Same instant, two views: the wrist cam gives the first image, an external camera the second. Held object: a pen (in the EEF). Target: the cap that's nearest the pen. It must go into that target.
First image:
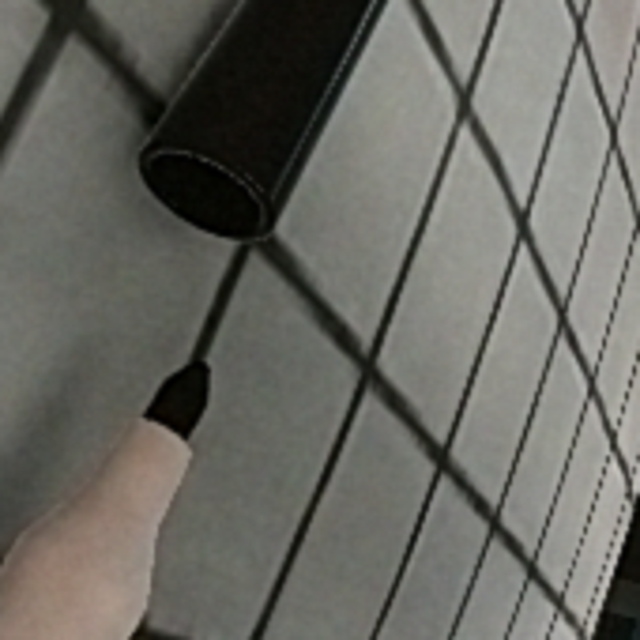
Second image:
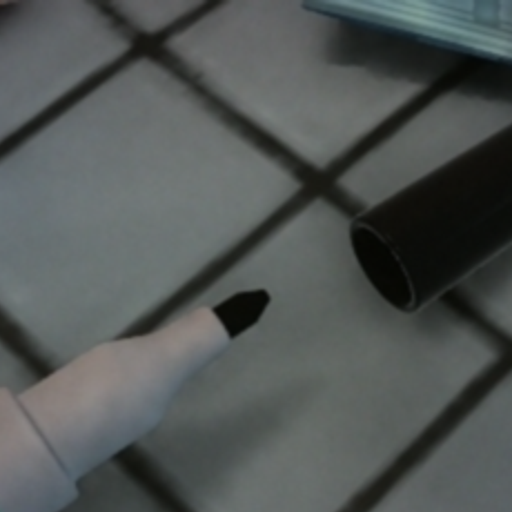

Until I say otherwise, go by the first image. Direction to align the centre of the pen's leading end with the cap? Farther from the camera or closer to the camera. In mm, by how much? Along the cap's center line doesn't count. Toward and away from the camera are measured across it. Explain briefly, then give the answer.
The first image: leading end at (202, 364), cap at (204, 195)
The second image: leading end at (266, 294), cap at (381, 267)
Let g be the gap along the axis, d the offset away from the first image's camera, and s the offset to the right in the first image
s ≈ 7.3 mm
In the first image it looks 12.3 mm out along the axis: 0.89 g + 0.46 d - 0.02 s = 12.3
In the second image it looks -4.9 mm across the axis (down is positive): 0.96 d + 0.27 s = -4.9
Solving: g = 17.7 mm, d = -7.2 mm
Answer: 7.2 mm farther
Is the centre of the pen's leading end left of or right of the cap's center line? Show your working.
Leading end at (202, 364), cap at (204, 195)
Gap along the axis ≈ 17.6 mm
Pushed straight in, it lands at (289, 202)
Its miss has a component of 78.2 px right
Scale that way ≈ 10.72 px/mm
Offset = 78.2 / 10.72 = 7.3 mm
Answer: Right
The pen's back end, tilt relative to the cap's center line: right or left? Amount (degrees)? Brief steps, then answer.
Leading end at (202, 364)
20 mm back along its center line: (83, 571)
If it were straight, that would be at (86, 572)
The difference has a component of 3.9 px left
At about 12.65 px/mm, that's 3.9 / 12.65 = 0.3 mm
Its back end leans asin(0.3 / 20) = 1° that way, so its leading end points right
Answer: 1 deg left
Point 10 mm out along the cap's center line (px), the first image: (155, 278)
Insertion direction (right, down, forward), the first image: [0.47, -0.81, 0.36]
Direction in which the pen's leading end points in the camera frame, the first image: [0.48, -0.80, 0.35]
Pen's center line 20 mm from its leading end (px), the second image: (127, 385)
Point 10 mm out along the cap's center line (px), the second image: (321, 306)
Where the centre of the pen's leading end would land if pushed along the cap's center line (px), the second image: (381, 220)
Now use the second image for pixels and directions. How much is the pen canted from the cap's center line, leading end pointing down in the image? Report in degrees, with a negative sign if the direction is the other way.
0
